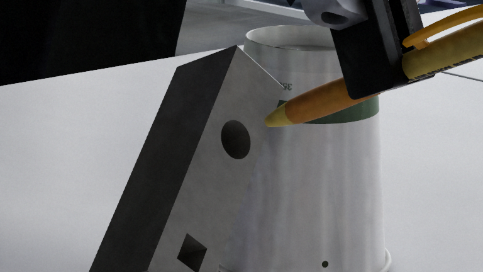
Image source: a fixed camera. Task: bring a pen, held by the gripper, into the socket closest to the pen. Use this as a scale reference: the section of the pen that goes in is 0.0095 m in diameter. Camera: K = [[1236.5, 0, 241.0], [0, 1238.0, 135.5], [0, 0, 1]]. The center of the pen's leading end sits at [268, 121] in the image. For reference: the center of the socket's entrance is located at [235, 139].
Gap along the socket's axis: 19 mm
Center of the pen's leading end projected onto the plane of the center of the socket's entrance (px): [233, 132]
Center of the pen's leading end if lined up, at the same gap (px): [271, 129]
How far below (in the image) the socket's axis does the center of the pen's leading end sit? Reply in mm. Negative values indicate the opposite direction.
-3
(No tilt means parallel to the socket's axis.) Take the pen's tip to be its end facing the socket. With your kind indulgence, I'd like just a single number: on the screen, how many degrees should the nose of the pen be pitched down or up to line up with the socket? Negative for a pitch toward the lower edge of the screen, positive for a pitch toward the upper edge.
+3°
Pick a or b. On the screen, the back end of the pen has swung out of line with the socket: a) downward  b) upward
b
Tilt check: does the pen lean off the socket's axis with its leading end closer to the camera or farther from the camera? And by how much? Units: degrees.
Farther, 6°
